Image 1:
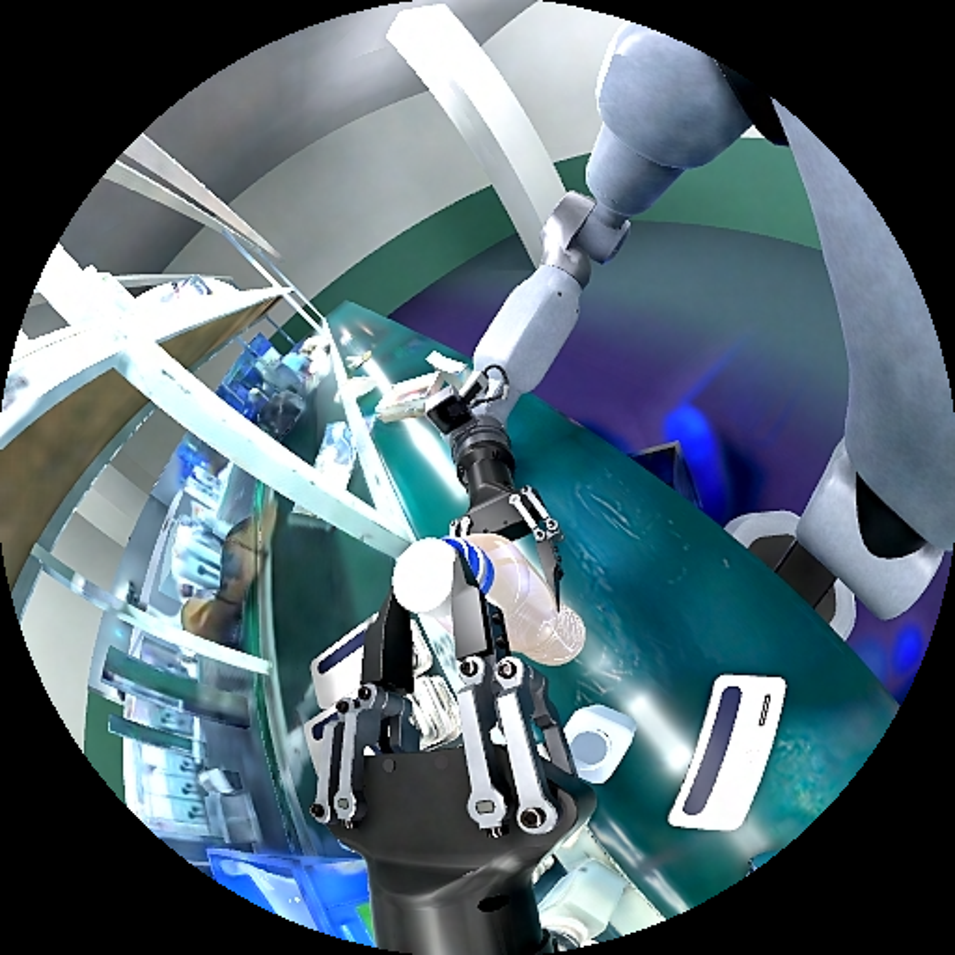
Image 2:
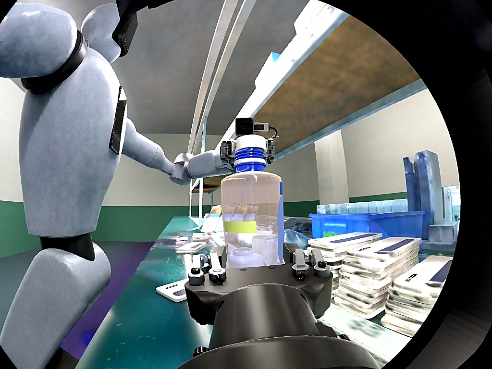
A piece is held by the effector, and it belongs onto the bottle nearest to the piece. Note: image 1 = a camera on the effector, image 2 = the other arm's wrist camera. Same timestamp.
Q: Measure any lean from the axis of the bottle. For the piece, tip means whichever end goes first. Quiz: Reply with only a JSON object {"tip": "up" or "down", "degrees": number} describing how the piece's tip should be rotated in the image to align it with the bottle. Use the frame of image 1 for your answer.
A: {"tip": "down", "degrees": 3}
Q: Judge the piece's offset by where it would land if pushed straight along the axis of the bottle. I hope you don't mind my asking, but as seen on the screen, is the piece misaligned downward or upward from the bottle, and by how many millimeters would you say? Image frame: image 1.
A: Downward, 9.9 mm
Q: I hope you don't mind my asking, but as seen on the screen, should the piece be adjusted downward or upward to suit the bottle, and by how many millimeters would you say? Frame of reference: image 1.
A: Upward, 9.9 mm
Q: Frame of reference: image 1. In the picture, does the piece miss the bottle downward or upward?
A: It misses downward in the picture.
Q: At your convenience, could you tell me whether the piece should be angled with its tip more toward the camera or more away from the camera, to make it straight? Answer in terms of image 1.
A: Toward
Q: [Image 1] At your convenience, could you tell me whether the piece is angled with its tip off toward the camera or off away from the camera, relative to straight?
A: Away
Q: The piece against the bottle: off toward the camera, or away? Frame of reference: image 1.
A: toward the camera
